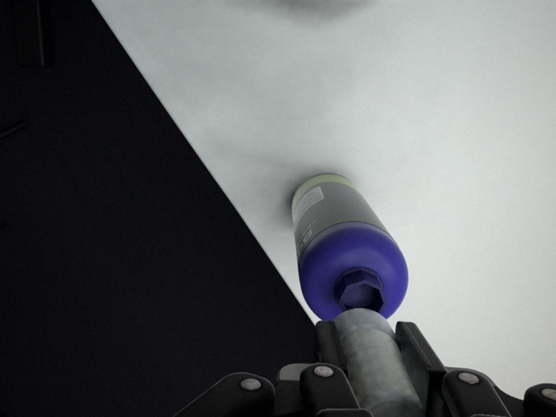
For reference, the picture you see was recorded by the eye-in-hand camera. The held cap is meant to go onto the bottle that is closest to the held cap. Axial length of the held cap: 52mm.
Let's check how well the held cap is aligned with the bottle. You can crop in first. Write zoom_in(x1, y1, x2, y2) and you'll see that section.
zoom_in(250, 197, 470, 417)
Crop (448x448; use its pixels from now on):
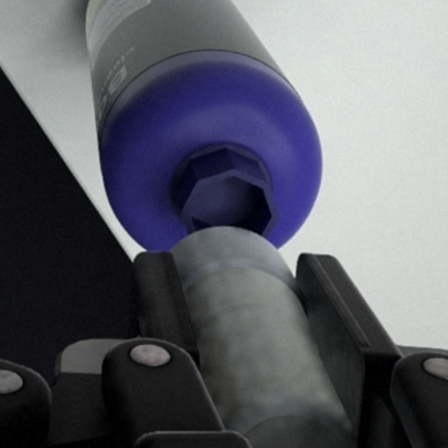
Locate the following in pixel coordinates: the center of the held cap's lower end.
[221, 292]
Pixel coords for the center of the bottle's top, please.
[229, 214]
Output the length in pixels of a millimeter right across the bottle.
5.0
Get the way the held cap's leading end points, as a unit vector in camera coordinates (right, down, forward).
[0.00, -0.16, 0.99]
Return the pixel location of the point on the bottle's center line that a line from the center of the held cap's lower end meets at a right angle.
[253, 275]
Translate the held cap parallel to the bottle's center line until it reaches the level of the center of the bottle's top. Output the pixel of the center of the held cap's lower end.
[202, 229]
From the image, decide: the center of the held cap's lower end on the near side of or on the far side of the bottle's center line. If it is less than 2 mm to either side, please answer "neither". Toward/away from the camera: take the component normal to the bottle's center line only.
neither
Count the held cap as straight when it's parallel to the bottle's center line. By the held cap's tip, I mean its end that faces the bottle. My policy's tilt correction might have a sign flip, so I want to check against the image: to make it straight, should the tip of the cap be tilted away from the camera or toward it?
The tip should be tilted toward the camera.
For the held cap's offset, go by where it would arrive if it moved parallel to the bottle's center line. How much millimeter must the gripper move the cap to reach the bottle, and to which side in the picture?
6.2 mm to the right
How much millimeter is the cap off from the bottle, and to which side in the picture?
6.2 mm to the left
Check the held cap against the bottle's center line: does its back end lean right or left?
Right
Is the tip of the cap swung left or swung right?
It's swung left.
